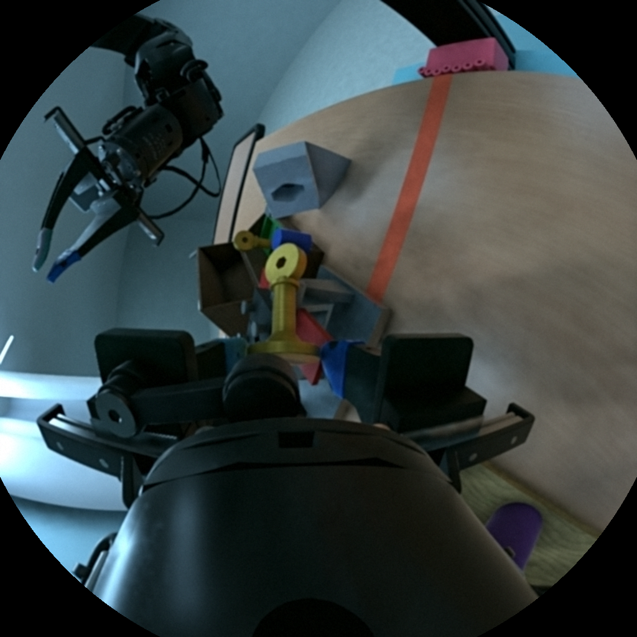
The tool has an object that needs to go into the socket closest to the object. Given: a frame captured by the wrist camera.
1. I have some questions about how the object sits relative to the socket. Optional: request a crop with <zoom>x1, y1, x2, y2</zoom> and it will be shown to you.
<zoom>180, 140, 480, 440</zoom>
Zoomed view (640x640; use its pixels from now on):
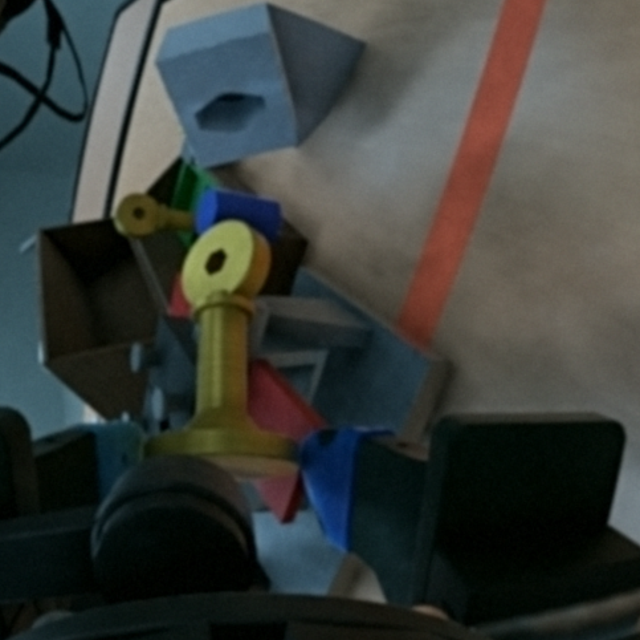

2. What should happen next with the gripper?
Swing the object's back end 13° towards the camera, pivoting on its leading end. Then guide it straight in.
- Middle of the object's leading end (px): (225, 229)
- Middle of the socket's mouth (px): (230, 112)
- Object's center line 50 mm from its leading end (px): (221, 384)
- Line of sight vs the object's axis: 54°
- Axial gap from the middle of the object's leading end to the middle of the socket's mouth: 76.1 mm
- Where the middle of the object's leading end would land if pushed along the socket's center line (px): (229, 112)
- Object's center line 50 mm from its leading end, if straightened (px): (224, 363)
